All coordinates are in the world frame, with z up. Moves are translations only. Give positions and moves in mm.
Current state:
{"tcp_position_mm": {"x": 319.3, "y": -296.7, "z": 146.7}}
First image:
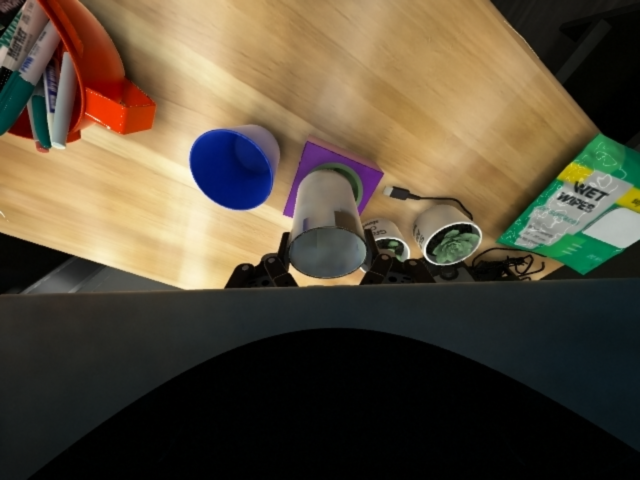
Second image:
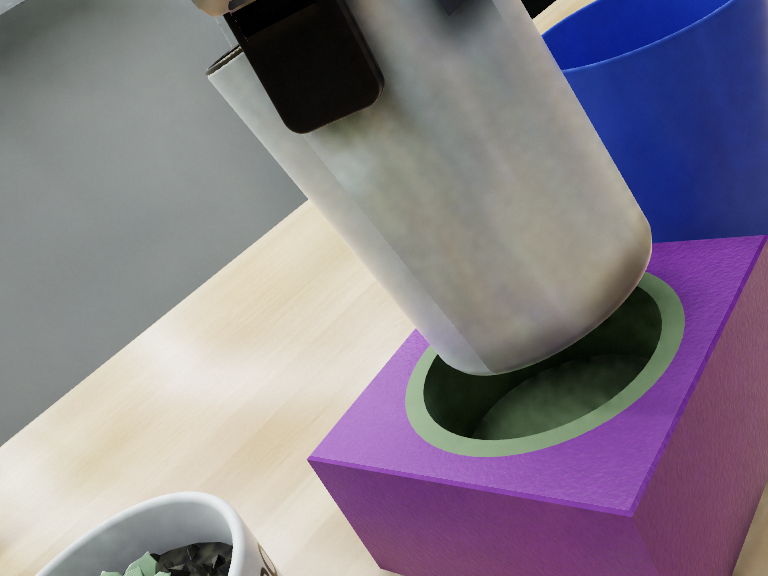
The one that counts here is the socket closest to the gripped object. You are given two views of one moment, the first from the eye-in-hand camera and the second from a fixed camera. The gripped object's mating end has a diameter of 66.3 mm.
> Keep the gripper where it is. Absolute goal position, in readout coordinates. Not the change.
{"x": 319.3, "y": -296.7, "z": 146.7}
